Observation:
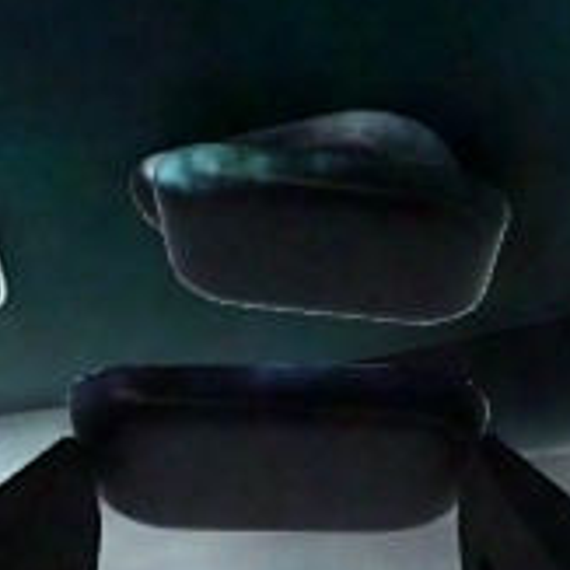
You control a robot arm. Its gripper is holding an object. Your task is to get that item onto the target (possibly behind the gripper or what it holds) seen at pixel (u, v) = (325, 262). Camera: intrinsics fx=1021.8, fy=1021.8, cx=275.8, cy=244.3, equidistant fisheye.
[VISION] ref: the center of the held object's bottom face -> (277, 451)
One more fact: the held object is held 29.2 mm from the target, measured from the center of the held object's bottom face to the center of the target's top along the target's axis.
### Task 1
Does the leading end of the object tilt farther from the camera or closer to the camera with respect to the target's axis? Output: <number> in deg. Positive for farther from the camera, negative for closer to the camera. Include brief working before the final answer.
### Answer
If it were straight, the object would be seen about 71° from end-on
It's seen about 63° from end-on
Its back end leans 71 - 63 = 8° closer to the camera, so its leading end points farther from the camera
So: 8

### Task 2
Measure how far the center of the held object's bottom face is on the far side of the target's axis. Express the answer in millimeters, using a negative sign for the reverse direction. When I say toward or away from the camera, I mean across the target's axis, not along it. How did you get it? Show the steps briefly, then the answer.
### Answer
Leading end at (277, 451), target at (325, 262)
Gap along the axis ≈ 29.2 mm
Pushed straight on, it lands at (307, 236)
Its miss has a component of 23.5 px closer to the camera
Scale that way ≈ 3.81 px/mm
Offset = 23.5 / 3.81 = 6.2 mm
So: -6.2

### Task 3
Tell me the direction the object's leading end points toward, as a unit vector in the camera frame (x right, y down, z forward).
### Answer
[0.03, -0.78, 0.62]

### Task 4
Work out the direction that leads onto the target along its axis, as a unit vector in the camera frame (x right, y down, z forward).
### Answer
[0.13, -0.86, 0.50]
